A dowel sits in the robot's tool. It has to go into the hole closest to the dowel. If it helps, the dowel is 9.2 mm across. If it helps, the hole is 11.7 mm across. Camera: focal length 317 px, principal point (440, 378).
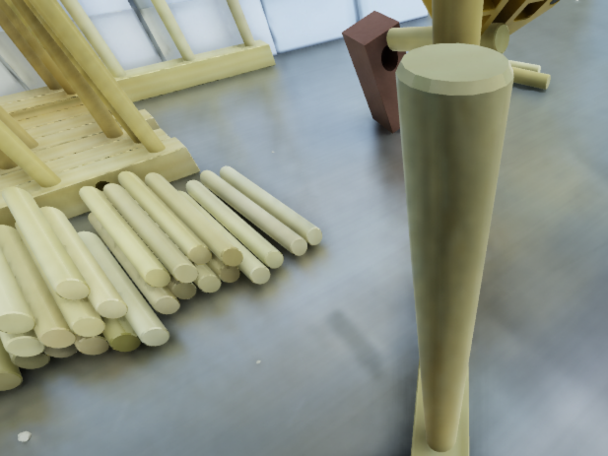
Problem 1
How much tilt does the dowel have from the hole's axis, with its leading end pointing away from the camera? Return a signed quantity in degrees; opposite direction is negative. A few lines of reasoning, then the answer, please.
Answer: Leading end at (393, 39)
50 mm back along its center line: (444, 39)
If it were straight, that would be at (442, 65)
The difference has a component of 4.6 px toward the camera
At about 1.7 px/mm, that's 4.6 / 1.7 = 2.7 mm
Its rear end leans asin(2.7 / 50) = 3° that way, so its leading end points away from the camera
Final answer: 3
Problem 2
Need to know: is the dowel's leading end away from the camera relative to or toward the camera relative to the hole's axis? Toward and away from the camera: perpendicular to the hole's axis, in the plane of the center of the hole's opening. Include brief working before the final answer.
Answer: Leading end at (393, 39), hole at (389, 58)
Gap along the axis ≈ 5.1 mm
Pushed straight in, it lands at (388, 37)
Its miss has a component of 5.3 px toward the camera
Scale that way ≈ 1.6 px/mm
Offset = 5.3 / 1.6 = 3.3 mm
Final answer: toward
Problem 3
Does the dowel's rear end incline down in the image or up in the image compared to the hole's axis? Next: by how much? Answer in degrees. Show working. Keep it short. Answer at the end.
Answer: Leading end at (393, 39)
50 mm back along its center line: (444, 39)
If it were straight, that would be at (442, 65)
The difference has a component of 23.9 px up in the image
At about 2.75 px/mm, that's 23.9 / 2.75 = 8.7 mm
Its rear end leans asin(8.7 / 50) = 10° that way, so its leading end points down in the image
Final answer: 10° up
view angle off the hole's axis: 31°
